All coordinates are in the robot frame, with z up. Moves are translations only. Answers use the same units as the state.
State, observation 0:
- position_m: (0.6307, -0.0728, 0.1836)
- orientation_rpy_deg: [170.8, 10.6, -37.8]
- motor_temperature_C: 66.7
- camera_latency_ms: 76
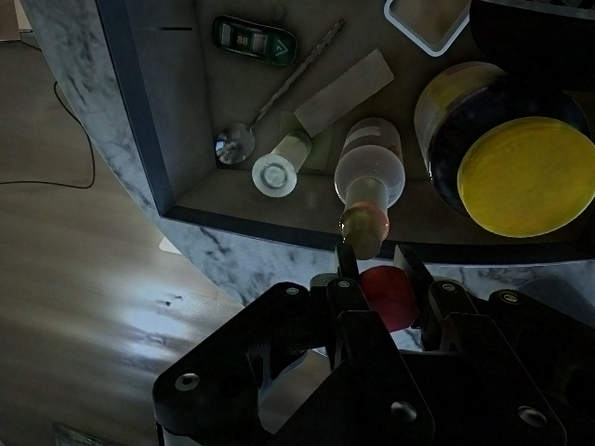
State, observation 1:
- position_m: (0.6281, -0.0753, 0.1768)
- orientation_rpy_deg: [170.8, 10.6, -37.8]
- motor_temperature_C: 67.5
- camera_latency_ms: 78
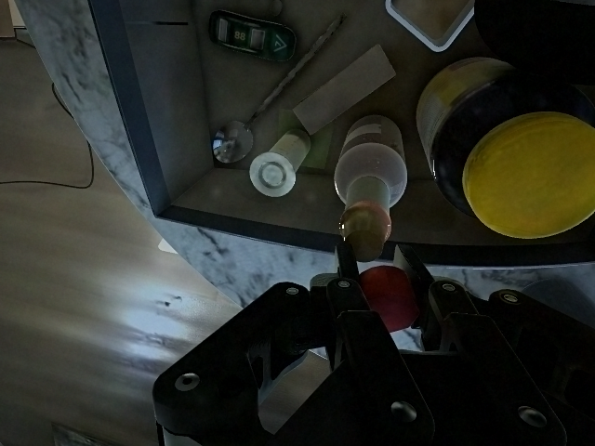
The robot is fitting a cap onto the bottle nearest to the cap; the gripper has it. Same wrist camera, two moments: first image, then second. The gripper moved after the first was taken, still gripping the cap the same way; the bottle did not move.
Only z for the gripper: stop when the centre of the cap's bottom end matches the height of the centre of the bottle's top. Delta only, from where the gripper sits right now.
(0.0000, 0.0000, -0.0228)
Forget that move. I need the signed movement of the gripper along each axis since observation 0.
(-0.0026, -0.0025, -0.0068)
